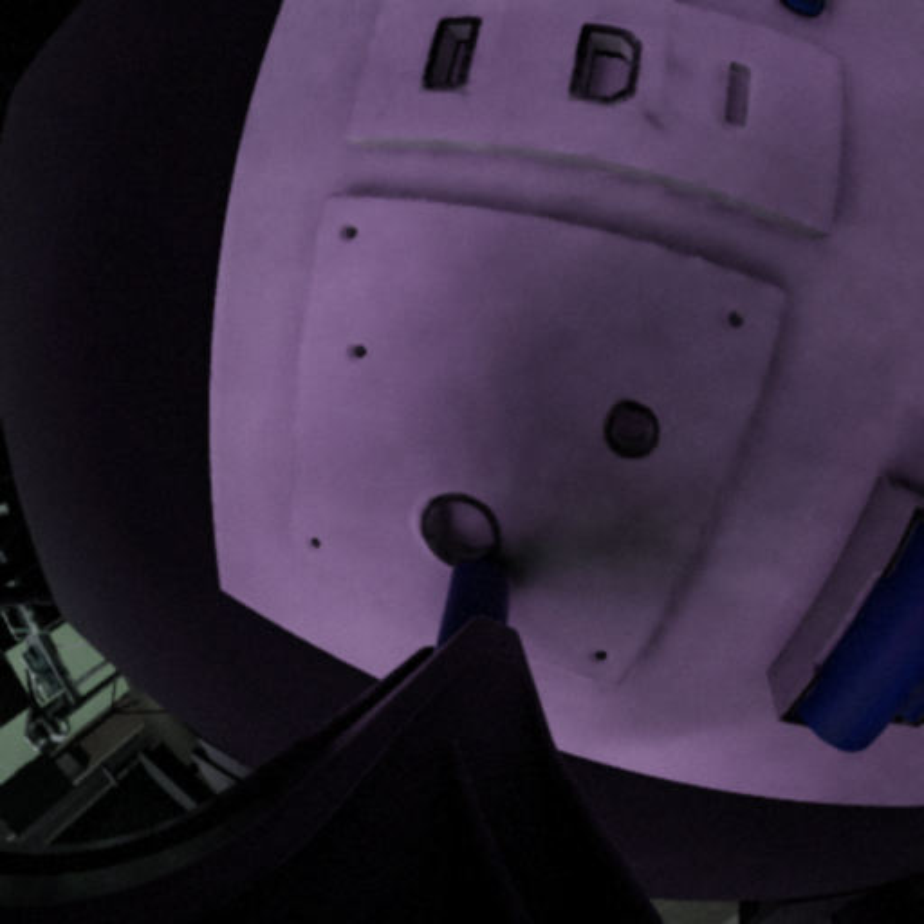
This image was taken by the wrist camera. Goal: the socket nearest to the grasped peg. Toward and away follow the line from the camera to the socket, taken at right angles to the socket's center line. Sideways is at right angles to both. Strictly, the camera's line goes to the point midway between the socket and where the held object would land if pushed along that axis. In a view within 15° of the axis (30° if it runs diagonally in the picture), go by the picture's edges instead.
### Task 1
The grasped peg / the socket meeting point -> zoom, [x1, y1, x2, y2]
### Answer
[390, 460, 630, 700]
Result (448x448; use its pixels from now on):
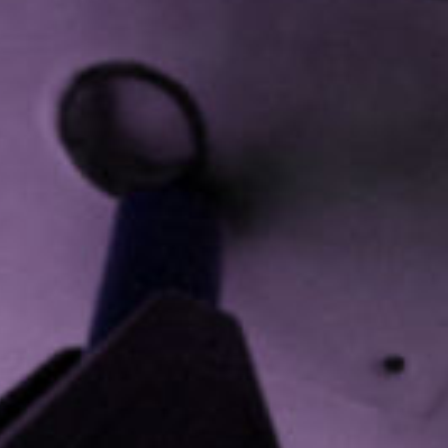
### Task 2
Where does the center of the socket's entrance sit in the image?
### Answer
(132, 135)
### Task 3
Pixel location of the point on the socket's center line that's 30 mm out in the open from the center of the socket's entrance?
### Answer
(35, 254)
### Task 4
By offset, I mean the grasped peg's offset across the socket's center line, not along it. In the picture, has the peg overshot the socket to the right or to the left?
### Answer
It has overshot to the right.
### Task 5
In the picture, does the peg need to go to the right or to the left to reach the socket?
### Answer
It needs to go to the left.
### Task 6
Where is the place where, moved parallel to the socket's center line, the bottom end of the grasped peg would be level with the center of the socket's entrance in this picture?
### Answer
(176, 212)
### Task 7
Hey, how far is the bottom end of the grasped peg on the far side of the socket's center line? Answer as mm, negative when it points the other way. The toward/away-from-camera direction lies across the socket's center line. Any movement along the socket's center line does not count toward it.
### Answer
+6.7
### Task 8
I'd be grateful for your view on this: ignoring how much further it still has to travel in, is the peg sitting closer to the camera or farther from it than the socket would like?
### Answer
farther
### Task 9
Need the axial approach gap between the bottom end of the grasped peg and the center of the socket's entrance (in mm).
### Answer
2.7 mm
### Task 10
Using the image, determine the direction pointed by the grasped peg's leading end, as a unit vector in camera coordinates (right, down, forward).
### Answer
[0.13, -0.50, 0.86]
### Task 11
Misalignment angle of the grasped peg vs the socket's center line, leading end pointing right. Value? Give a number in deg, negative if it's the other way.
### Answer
-16.0
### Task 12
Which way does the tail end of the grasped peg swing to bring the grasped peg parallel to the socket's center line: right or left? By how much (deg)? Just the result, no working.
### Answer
left, 16.0°
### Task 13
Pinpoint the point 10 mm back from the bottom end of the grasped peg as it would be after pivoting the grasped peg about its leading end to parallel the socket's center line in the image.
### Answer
(146, 263)
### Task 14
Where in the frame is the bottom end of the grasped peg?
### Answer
(170, 222)
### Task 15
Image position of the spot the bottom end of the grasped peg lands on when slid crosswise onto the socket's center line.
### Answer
(125, 143)
